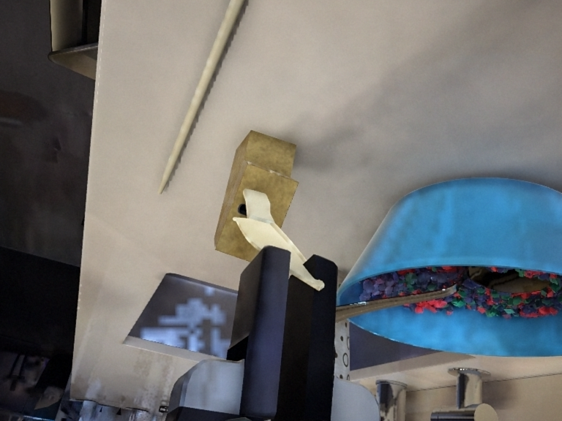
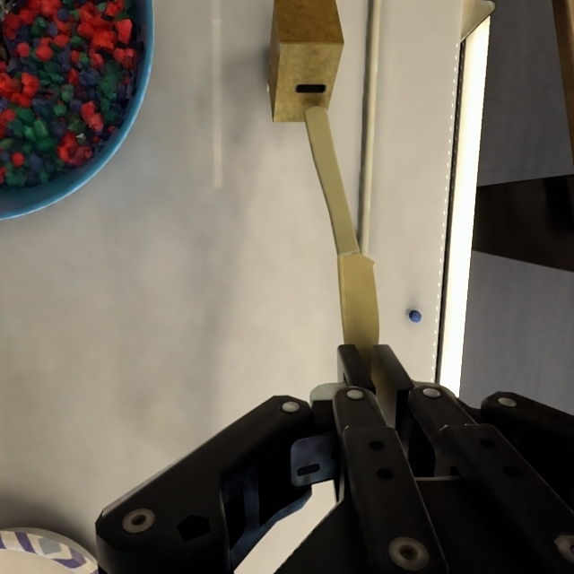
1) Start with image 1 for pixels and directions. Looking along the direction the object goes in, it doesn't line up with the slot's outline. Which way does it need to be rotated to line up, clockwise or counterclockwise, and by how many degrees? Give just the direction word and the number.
clockwise 6
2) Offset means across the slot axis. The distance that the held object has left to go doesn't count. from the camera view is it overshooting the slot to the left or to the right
to the right
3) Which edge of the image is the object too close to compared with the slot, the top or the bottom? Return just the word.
top
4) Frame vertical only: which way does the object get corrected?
Toward the bottom
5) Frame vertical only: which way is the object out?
Toward the top
